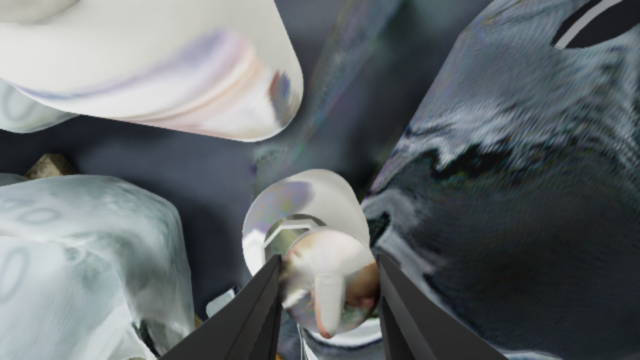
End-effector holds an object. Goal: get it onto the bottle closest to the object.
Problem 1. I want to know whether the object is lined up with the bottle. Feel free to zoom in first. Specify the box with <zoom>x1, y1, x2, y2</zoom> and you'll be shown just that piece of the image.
<zoom>220, 90, 490, 360</zoom>
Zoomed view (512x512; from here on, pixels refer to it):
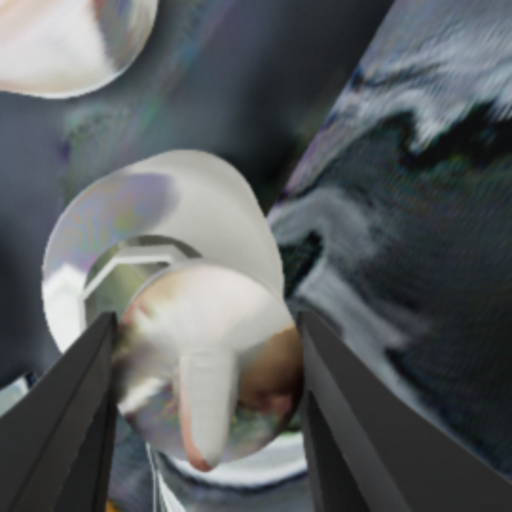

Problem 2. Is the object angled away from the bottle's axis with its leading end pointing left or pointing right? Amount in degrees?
0°

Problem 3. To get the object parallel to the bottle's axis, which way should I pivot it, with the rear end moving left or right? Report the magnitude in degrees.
0°

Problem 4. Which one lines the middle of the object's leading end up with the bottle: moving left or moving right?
Left

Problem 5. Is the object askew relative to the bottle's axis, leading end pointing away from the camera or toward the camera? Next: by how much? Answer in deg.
Away, 2°

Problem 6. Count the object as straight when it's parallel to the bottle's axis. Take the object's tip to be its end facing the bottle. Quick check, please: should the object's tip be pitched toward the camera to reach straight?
Yes
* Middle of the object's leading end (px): (207, 343)
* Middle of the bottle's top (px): (146, 322)
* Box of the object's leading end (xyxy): [120, 257, 295, 428]
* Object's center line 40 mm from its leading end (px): (204, 452)
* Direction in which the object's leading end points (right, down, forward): [0.04, -0.05, 1.00]
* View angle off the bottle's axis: 22°
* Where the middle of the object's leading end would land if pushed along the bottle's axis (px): (207, 338)
